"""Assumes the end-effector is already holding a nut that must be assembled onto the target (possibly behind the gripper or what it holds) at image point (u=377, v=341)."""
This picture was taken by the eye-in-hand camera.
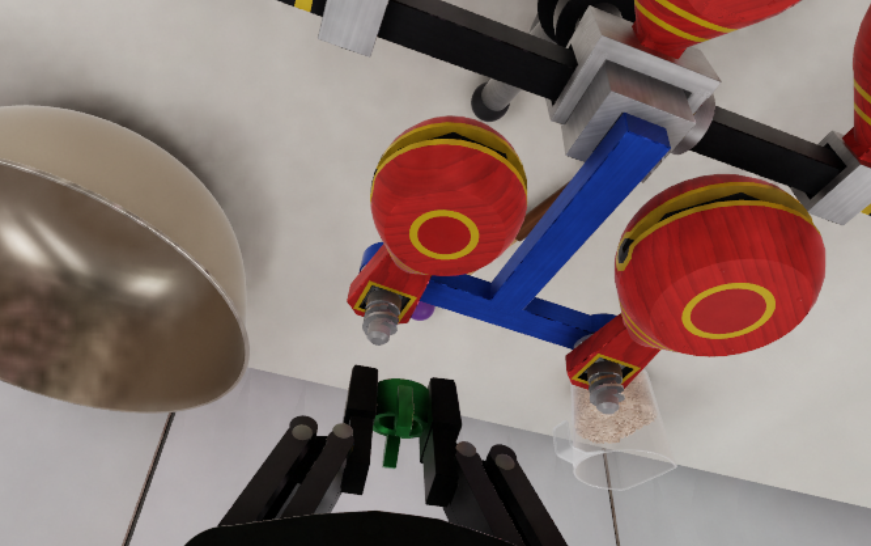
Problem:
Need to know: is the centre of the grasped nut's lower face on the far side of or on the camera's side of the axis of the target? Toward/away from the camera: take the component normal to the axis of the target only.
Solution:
far side
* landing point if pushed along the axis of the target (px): (405, 353)
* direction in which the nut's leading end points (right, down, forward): [0.12, -0.82, 0.56]
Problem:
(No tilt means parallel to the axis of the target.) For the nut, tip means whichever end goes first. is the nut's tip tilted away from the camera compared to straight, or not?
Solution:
no
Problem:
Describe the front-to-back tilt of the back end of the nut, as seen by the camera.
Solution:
Leaning away from the camera
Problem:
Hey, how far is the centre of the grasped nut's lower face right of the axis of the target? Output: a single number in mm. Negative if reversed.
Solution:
8.7
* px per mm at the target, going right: 3.3
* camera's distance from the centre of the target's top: 17.6 cm
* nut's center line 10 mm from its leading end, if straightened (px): (398, 422)
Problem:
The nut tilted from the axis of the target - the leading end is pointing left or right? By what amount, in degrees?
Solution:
0 degrees
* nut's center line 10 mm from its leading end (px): (398, 423)
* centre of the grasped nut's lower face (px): (401, 392)
